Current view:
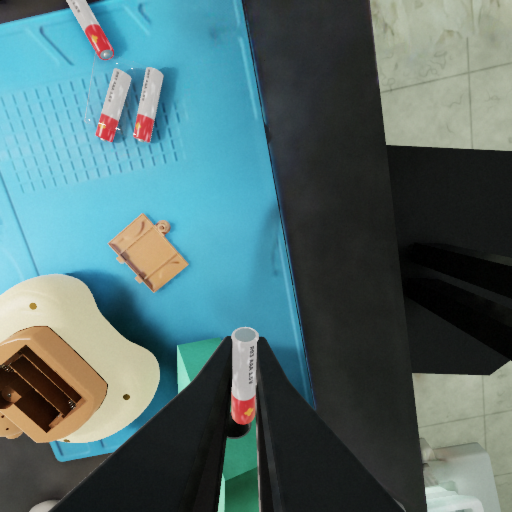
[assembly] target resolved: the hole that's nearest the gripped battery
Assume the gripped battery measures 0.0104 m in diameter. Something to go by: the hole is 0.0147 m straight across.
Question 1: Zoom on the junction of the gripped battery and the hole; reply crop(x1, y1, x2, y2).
crop(130, 292, 350, 512)
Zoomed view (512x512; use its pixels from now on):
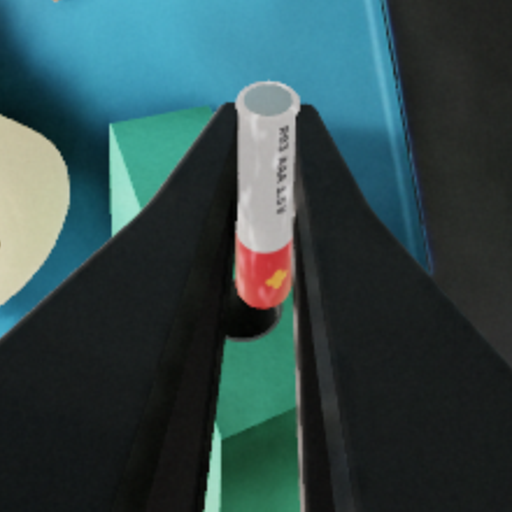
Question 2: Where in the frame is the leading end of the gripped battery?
(263, 287)
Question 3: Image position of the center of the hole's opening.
(243, 307)
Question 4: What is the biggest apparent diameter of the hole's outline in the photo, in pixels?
71
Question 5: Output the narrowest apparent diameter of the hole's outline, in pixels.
58
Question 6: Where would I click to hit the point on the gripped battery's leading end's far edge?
(264, 263)
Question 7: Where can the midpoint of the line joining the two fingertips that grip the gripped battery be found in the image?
(267, 131)
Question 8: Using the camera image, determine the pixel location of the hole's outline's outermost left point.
(208, 307)
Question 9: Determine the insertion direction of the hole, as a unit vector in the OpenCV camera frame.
[-0.04, 0.98, 0.20]
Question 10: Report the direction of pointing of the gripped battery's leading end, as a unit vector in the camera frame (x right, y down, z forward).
[-0.03, 0.93, 0.38]
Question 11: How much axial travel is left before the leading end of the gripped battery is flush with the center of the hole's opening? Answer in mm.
13.7 mm
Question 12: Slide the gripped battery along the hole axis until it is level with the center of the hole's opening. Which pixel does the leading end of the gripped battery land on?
(261, 348)
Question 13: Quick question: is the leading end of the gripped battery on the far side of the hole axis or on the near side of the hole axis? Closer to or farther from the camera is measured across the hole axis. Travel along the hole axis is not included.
near side
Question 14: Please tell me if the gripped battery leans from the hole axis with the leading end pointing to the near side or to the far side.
far side
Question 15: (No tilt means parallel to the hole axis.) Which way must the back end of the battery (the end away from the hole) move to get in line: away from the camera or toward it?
Away from the camera
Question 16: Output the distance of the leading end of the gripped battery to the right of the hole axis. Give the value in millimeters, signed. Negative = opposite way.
3.9
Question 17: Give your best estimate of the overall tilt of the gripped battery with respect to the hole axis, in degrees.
11
